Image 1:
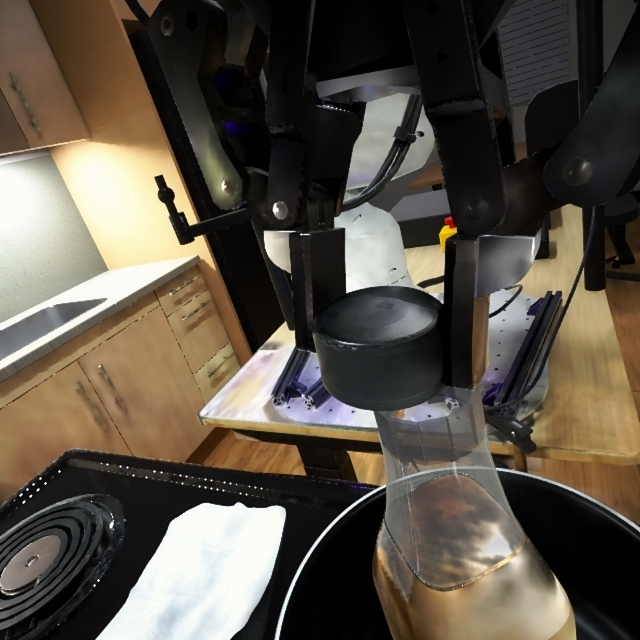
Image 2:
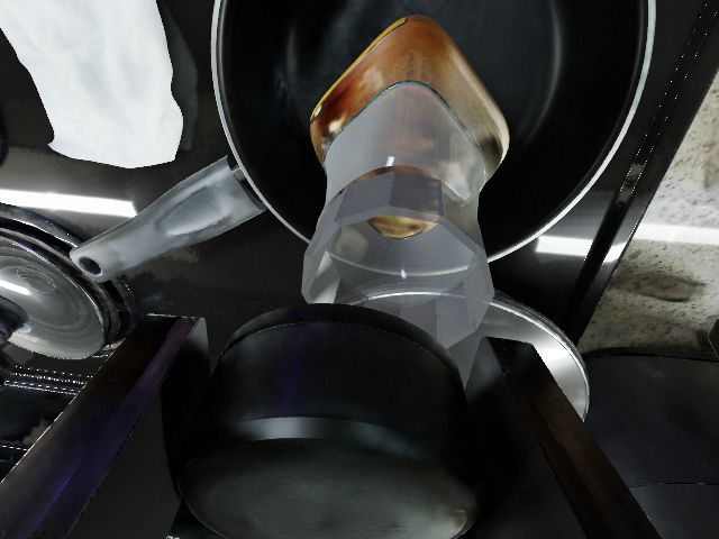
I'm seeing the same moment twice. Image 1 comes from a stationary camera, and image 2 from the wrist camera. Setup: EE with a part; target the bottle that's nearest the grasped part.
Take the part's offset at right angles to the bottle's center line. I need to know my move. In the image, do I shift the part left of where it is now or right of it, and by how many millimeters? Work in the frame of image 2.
Right of it, 6.2 mm
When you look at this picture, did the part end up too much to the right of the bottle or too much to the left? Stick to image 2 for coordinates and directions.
left
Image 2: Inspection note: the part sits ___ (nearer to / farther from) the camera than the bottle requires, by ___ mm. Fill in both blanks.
Farther from, 10.1 mm
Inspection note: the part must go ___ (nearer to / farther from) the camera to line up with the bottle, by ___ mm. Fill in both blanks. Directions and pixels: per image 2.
Nearer to, 10.1 mm
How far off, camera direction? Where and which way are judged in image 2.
10.1 mm too far from the camera.
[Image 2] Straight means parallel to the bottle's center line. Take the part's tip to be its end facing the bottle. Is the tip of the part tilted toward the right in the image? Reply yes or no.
no
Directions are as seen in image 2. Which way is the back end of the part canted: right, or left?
It's canted right.
